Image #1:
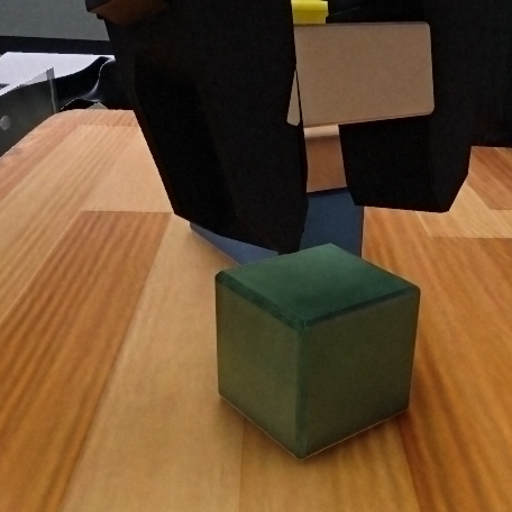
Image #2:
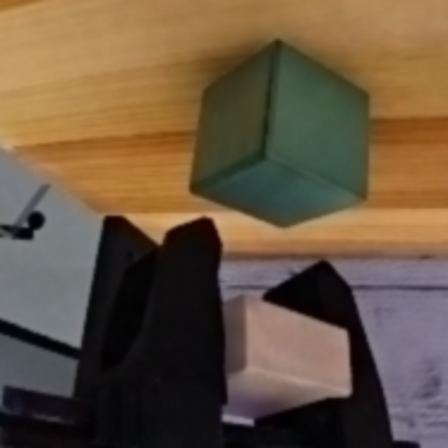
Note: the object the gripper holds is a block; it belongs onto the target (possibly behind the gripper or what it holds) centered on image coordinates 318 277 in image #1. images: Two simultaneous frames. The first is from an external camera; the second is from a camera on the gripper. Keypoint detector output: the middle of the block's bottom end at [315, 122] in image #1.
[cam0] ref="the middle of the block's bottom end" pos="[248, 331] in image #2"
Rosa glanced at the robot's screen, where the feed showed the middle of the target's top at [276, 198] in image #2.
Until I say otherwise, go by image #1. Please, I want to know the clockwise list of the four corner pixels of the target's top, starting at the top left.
[211, 269], [330, 240], [425, 285], [302, 327]

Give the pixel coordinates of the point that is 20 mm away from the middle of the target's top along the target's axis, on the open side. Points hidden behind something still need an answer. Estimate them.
[321, 178]

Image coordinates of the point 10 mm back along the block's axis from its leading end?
[309, 61]

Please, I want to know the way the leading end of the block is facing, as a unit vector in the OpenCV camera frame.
[0.07, 0.95, 0.31]

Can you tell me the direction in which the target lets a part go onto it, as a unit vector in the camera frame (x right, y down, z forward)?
[-0.06, 0.89, 0.46]

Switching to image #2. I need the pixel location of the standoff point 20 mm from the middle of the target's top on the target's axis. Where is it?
[267, 284]

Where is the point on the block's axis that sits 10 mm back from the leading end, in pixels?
[249, 377]

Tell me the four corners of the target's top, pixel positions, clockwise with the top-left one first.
[184, 193], [265, 154], [370, 204], [283, 231]

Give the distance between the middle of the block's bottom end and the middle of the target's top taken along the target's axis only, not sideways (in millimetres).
30.5 mm

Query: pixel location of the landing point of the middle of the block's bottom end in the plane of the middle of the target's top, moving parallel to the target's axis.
[263, 196]

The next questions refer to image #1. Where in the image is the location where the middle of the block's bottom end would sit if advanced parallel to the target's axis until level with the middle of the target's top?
[310, 283]

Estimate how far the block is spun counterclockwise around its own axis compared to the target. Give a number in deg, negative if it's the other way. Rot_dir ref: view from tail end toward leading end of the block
-6

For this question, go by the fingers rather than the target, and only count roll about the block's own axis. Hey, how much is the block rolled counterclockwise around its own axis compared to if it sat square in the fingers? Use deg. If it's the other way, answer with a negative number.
-8

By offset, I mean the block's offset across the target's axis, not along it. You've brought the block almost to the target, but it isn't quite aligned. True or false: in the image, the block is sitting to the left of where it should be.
True

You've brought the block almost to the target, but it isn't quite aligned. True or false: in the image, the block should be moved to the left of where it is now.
False

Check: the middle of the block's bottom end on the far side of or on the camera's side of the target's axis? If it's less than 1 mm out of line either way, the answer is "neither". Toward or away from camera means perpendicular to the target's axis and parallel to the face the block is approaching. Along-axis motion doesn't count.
camera's side

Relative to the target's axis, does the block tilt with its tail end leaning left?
yes

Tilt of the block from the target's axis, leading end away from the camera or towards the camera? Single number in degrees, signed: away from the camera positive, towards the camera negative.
-9
